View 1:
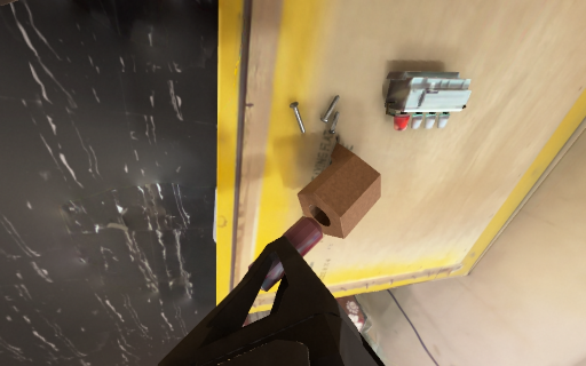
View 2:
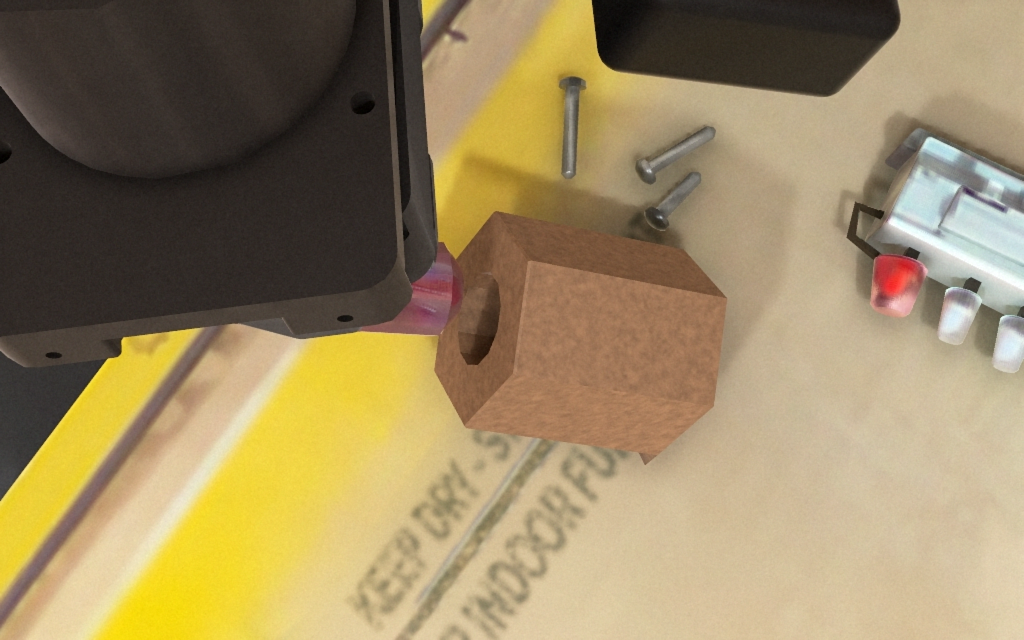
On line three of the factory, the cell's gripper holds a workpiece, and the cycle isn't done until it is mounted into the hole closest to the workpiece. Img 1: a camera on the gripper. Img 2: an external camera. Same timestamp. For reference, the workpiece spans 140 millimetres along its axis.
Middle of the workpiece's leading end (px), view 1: (316, 223)
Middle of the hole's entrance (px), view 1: (319, 215)
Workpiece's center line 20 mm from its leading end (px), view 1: (295, 243)
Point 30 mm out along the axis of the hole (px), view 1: (291, 243)
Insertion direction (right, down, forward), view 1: [0.70, -0.58, 0.41]
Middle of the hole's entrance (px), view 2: (478, 318)
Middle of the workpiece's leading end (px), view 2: (455, 290)
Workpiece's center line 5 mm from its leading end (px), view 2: (433, 289)
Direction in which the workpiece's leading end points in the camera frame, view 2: [0.94, 0.06, 0.34]
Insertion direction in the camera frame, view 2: [0.89, 0.15, 0.43]
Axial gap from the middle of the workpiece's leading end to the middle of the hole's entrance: 9.4 mm
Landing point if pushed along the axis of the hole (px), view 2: (493, 297)
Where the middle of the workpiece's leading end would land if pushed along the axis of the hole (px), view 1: (324, 215)
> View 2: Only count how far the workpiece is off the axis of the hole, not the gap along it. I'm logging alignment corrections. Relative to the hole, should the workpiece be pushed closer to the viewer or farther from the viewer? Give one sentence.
It should be pushed farther from the viewer.
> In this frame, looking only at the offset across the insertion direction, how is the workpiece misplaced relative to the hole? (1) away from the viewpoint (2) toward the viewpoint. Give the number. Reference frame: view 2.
2
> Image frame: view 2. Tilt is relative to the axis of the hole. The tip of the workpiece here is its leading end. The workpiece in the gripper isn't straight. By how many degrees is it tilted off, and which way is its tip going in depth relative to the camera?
5.5°, tip toward the camera
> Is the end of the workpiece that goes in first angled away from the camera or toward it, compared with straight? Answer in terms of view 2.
toward
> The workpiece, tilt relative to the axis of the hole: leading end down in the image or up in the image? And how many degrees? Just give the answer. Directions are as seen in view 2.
6.0° up
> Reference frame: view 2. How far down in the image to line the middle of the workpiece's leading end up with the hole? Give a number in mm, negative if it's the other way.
5.2
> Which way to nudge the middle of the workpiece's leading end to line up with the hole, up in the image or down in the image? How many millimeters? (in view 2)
5.2 mm down
